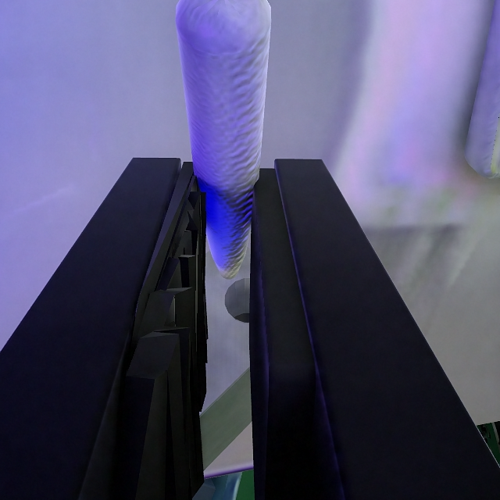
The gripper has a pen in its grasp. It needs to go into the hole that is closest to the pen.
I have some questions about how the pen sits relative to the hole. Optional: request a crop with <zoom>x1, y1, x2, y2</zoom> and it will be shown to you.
<zoom>130, 110, 370, 350</zoom>
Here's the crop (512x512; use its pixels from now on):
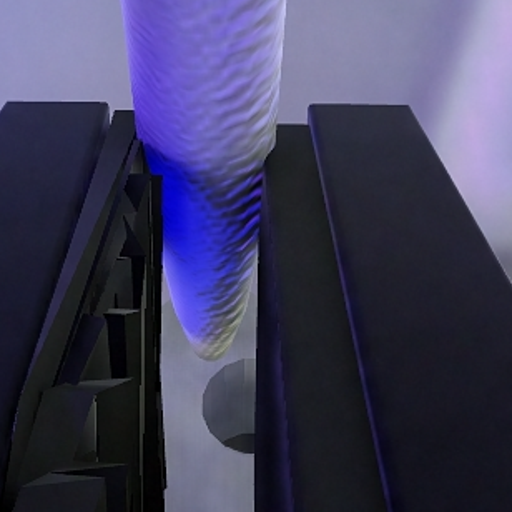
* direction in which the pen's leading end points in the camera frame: [-0.03, 0.39, 0.92]
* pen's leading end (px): [211, 345]
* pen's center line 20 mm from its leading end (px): [209, 242]
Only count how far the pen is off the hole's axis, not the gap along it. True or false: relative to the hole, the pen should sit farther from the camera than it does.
False
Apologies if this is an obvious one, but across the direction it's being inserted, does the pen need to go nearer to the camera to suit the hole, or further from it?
nearer
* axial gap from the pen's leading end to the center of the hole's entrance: 3.8 mm
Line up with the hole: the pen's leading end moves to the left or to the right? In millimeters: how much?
right, 3.7 mm
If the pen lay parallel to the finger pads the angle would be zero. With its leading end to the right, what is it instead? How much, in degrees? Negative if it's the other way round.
0
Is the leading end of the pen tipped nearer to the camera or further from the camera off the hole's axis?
further
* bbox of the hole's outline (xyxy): [202, 358, 306, 453]
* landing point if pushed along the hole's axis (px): [211, 366]
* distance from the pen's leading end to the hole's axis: 5.3 mm
